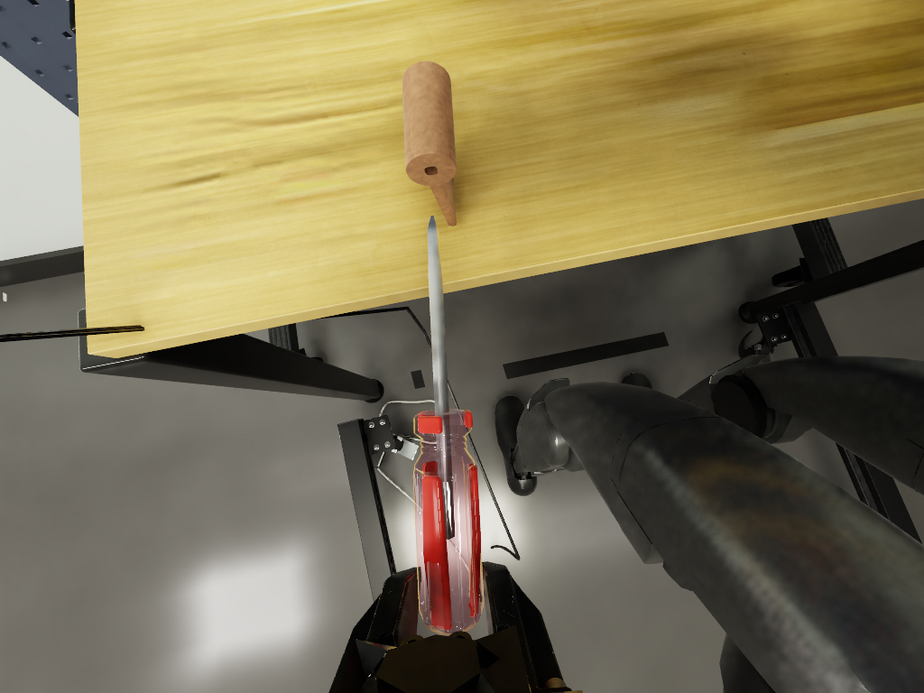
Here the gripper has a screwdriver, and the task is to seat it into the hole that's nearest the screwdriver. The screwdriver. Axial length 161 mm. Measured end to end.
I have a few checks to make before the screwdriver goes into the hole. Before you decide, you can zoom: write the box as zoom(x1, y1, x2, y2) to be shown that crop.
zoom(360, 130, 530, 300)
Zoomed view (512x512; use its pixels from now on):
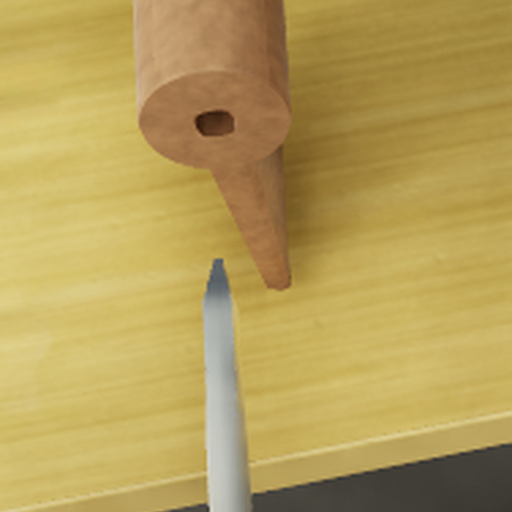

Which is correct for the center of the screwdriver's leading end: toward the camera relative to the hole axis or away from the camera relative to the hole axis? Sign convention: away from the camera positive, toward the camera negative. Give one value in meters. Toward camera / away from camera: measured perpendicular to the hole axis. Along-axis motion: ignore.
0.000

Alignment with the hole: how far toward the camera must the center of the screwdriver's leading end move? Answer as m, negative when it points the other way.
0.000

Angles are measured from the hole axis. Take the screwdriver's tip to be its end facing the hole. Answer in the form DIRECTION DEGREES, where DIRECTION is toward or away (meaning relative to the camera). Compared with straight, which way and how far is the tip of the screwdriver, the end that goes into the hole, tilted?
toward 7

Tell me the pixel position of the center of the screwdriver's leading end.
(218, 260)

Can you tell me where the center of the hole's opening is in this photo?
(215, 123)

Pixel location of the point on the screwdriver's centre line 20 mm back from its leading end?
(225, 405)

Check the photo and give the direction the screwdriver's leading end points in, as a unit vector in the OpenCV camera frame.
[-0.05, -1.00, 0.05]

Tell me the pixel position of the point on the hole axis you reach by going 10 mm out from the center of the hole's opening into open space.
(218, 189)

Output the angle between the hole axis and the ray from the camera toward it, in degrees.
54

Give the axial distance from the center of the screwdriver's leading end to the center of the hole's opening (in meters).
0.021

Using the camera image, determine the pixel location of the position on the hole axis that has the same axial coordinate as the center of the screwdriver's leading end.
(222, 259)

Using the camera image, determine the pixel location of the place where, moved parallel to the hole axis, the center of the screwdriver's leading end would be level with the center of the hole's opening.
(211, 124)
